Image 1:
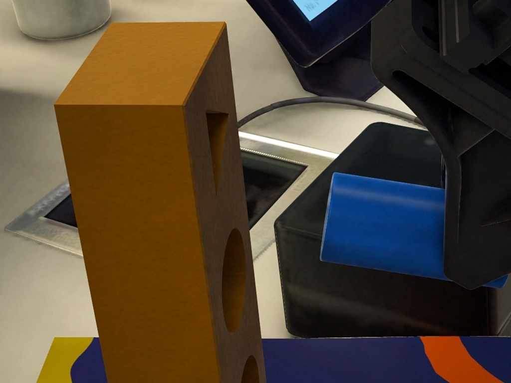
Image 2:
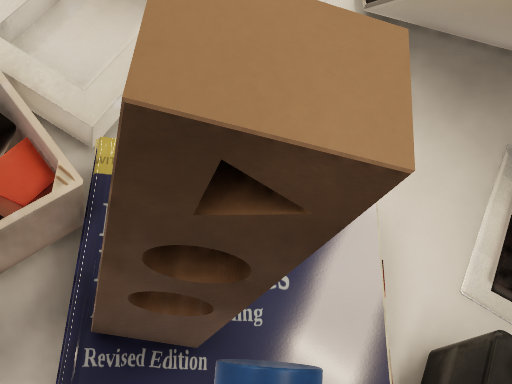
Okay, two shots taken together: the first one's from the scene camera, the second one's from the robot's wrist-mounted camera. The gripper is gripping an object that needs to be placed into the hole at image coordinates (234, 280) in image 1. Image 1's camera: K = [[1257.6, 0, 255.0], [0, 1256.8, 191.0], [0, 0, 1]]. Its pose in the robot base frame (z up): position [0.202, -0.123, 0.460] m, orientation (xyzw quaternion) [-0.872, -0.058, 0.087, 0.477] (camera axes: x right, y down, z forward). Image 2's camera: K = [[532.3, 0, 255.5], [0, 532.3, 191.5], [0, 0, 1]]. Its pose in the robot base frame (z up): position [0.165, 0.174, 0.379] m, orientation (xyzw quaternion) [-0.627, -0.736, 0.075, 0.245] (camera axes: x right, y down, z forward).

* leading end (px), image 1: (326, 216)
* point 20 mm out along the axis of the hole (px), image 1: (295, 282)
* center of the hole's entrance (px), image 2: (196, 265)
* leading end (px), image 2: (269, 363)
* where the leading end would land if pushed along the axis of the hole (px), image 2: (276, 268)
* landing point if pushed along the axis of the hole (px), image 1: (244, 214)
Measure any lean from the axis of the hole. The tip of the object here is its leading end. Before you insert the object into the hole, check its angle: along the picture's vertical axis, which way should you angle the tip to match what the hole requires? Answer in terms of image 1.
Down
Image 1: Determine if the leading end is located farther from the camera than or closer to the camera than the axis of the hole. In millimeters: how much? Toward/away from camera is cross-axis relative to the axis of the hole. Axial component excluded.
farther, 12 mm
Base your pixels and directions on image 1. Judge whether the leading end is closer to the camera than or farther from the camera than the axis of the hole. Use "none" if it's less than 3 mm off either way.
farther
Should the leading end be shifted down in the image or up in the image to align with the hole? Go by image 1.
down
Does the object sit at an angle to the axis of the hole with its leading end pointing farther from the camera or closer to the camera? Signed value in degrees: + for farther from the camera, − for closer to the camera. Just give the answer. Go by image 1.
-10.7
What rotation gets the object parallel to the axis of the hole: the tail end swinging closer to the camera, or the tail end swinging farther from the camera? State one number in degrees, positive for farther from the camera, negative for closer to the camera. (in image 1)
-10.7
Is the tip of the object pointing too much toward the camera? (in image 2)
Yes
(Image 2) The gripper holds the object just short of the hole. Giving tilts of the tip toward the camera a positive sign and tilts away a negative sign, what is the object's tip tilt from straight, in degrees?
+12.7°
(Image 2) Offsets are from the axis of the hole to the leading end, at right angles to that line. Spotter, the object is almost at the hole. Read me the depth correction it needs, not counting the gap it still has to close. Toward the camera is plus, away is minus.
-6 mm
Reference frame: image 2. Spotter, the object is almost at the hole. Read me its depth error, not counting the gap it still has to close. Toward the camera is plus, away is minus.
+6 mm
